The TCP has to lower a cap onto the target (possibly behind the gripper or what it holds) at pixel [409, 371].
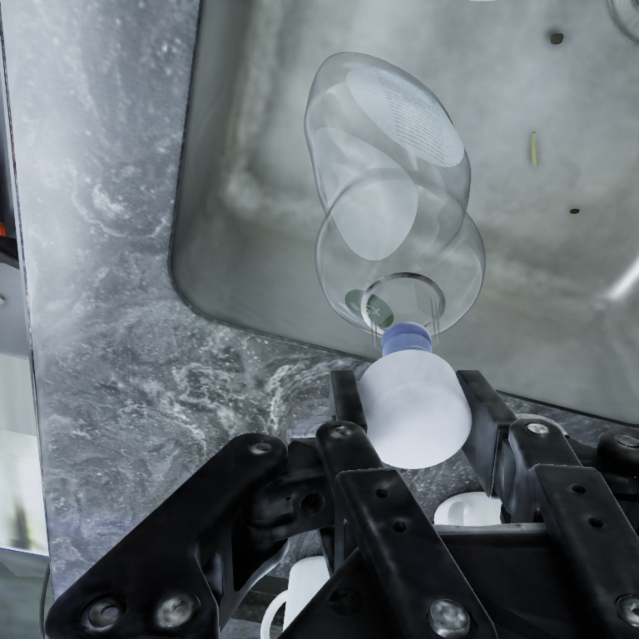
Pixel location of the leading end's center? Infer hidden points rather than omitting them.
[407, 393]
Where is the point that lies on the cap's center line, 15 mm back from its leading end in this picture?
[416, 423]
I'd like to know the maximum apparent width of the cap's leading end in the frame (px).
103 px
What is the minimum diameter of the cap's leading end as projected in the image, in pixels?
82 px
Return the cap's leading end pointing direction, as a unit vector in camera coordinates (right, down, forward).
[-0.03, -0.46, 0.89]
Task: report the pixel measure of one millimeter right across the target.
3.0
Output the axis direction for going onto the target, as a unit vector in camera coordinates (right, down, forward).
[0.06, -0.66, 0.75]
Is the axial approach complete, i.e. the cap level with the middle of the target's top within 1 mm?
no
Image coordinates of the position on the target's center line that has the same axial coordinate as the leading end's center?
[411, 400]
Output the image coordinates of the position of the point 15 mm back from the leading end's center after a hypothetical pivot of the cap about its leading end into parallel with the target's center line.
[410, 432]
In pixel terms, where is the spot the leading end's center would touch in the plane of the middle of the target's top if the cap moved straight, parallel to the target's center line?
[404, 363]
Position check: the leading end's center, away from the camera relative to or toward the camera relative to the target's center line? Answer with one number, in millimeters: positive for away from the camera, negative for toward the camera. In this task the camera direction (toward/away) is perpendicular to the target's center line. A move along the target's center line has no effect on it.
-3.8
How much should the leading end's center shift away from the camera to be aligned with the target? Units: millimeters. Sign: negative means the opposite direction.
+3.8
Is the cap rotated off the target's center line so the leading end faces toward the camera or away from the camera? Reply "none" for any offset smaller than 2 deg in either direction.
away
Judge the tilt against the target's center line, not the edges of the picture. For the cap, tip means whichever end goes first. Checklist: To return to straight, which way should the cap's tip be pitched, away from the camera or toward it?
The tip should be pitched 12.6° toward the camera.
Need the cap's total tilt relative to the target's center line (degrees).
14.5 deg
